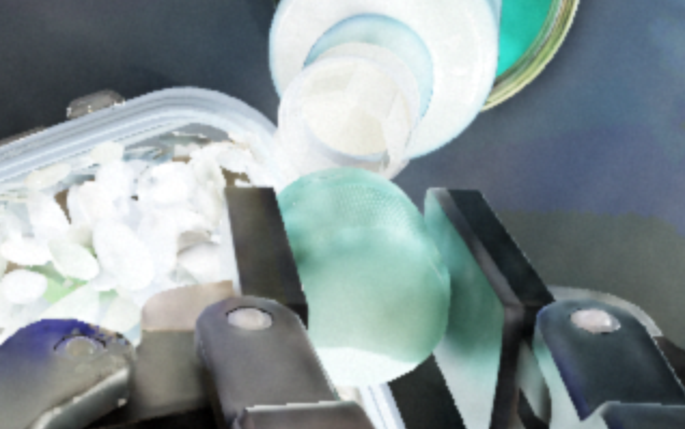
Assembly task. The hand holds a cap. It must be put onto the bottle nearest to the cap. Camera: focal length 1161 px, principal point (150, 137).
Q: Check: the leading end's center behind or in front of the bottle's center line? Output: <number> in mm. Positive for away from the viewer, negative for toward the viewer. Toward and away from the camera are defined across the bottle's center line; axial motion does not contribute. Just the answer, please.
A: 8
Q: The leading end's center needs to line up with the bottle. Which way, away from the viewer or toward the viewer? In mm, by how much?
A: Toward, 8 mm
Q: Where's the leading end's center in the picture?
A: (337, 241)
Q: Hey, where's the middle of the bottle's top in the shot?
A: (334, 151)
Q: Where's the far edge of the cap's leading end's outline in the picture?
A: (309, 311)
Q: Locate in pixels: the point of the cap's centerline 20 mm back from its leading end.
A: (361, 308)
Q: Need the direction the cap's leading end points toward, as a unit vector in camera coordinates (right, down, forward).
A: [-0.01, -0.37, 0.93]
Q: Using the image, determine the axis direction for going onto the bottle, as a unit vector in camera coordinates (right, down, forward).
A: [0.29, -0.30, 0.91]
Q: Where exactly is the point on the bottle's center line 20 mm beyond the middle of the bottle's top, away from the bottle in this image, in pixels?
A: (314, 194)
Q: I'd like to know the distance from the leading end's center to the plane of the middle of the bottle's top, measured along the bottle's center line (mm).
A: 15 mm
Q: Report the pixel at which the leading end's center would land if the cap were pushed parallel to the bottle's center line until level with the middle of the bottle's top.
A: (350, 207)
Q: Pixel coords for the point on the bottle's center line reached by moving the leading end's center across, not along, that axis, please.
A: (320, 181)
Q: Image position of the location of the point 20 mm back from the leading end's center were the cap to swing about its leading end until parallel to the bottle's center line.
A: (316, 298)
